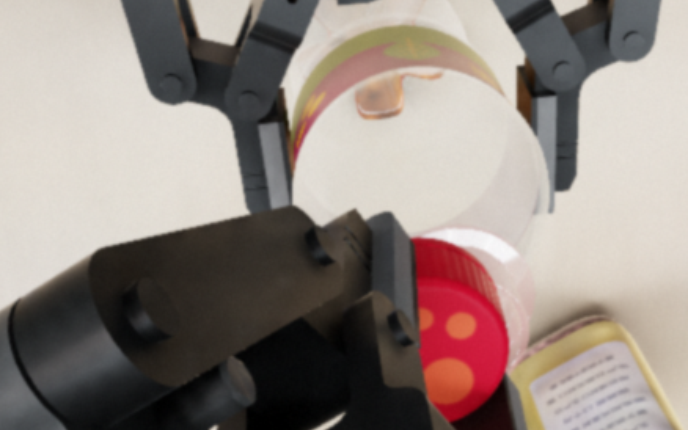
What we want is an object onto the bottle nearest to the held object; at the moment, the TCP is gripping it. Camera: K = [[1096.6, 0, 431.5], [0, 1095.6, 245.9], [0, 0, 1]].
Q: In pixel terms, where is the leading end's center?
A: (417,312)

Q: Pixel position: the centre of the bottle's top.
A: (465,337)

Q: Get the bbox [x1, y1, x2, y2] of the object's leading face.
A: [334, 236, 499, 383]

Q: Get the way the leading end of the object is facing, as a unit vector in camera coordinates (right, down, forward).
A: [-0.08, -0.41, 0.91]

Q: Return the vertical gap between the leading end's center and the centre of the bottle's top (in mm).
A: 7.6 mm

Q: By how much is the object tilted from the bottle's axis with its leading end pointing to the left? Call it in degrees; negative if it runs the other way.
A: -2

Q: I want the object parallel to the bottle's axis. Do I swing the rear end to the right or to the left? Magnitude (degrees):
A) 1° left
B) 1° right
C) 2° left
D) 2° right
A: D

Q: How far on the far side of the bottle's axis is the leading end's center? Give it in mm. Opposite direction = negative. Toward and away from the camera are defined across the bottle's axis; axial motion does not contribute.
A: -11.7

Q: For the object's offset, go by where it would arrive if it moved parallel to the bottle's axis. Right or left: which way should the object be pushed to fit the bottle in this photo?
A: It should be pushed to the right.

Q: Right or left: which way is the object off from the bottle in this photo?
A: It's off to the left.

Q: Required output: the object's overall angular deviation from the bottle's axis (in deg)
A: 2°
